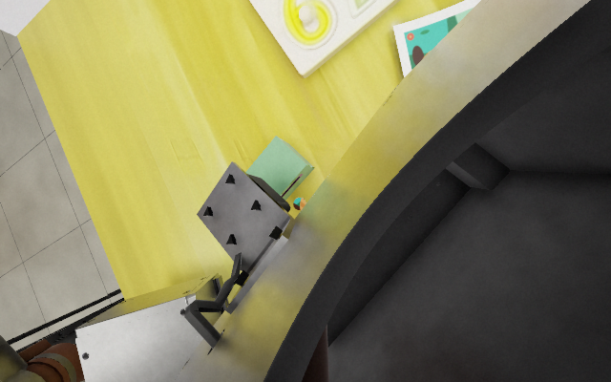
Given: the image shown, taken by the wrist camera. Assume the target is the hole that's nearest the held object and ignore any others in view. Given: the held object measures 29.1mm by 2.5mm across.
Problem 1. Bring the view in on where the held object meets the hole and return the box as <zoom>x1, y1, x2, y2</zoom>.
<zoom>240, 150, 340, 250</zoom>
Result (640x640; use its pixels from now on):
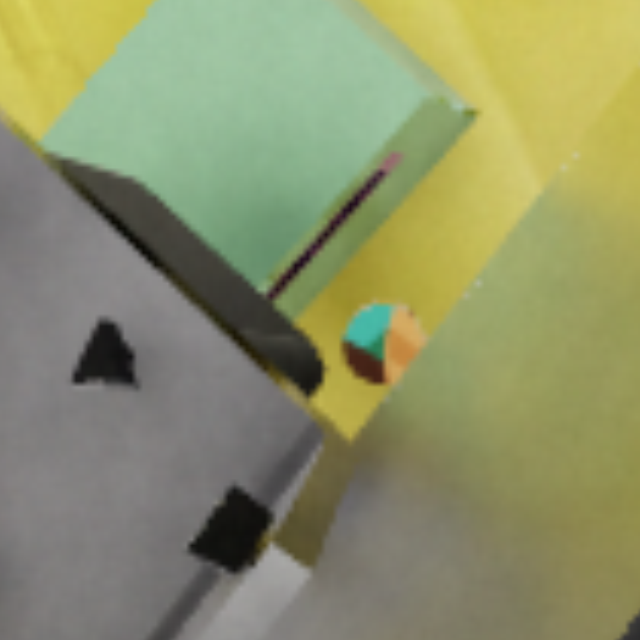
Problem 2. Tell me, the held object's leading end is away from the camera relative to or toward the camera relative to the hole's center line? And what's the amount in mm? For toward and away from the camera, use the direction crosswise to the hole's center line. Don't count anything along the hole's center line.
Can't tell exactly from this view: probably between 18.0 mm toward and 2.0 mm toward. I'd look again from closer, or from another side.
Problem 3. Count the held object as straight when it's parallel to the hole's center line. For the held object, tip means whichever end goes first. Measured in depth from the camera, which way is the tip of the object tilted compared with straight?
Toward the camera
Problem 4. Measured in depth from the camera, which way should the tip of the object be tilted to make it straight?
Away from the camera
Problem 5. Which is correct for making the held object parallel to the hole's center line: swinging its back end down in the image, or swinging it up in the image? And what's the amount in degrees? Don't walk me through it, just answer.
down, 7°
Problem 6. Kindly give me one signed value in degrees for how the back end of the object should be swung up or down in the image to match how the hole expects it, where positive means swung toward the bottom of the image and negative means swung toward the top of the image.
+7°
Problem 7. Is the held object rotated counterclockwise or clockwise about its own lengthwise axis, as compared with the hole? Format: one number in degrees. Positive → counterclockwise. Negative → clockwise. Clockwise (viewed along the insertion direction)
0
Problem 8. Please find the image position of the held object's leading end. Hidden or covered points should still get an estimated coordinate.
x=352, y=319
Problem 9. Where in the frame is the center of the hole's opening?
x=297, y=266
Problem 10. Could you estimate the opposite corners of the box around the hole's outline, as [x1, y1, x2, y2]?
[206, 170, 388, 361]
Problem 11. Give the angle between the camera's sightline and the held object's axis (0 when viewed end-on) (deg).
89°
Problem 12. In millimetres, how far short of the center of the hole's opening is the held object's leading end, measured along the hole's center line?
10.4 mm
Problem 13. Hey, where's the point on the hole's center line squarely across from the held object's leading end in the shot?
x=356, y=323
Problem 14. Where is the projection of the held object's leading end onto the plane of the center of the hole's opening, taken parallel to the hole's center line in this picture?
x=292, y=260
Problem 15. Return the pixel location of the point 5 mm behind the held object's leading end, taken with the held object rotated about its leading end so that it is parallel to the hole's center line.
x=381, y=348
